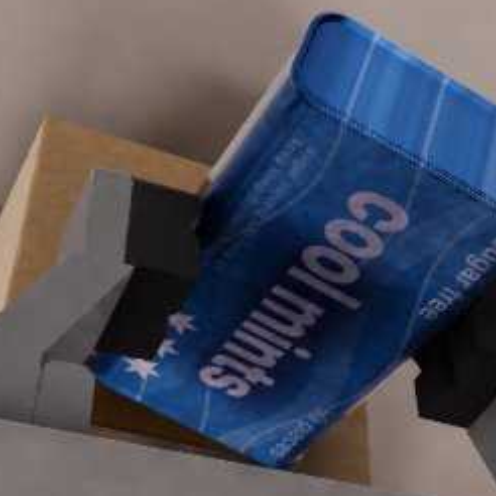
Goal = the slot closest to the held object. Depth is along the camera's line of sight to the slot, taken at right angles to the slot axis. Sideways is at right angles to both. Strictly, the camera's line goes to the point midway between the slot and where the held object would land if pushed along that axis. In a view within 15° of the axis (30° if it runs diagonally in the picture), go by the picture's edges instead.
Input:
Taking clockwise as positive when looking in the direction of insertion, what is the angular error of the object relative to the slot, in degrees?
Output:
15°
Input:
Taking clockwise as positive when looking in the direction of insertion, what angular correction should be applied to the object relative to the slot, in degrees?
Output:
-15°
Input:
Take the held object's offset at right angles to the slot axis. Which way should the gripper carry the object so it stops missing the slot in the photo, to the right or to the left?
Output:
It should carry it to the left.
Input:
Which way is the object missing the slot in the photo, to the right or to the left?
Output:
It's missing it to the right.
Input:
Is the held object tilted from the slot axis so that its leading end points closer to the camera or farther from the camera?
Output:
Farther
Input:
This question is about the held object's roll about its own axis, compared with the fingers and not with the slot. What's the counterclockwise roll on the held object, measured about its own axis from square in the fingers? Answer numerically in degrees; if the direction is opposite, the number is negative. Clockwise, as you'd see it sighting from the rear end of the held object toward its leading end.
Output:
-15
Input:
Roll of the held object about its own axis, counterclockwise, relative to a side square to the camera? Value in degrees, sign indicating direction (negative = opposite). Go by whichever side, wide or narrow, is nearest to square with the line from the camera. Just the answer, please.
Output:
17
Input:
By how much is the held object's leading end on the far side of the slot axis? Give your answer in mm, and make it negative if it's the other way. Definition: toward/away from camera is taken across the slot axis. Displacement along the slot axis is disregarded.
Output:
2.7
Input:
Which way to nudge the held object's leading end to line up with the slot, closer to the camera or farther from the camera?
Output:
Closer
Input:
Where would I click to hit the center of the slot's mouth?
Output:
[178, 394]
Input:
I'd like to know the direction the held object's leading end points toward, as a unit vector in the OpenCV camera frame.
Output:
[-0.50, 0.57, 0.65]
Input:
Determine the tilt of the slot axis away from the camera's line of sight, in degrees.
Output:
38 degrees
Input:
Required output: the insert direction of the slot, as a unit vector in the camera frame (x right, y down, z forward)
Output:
[-0.48, 0.66, 0.58]
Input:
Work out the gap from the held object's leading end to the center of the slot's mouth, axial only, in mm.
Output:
2.3 mm
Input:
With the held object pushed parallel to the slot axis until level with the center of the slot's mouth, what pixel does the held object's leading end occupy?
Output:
[199, 393]
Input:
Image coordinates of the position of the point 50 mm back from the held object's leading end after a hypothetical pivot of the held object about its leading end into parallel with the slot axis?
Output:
[336, 202]
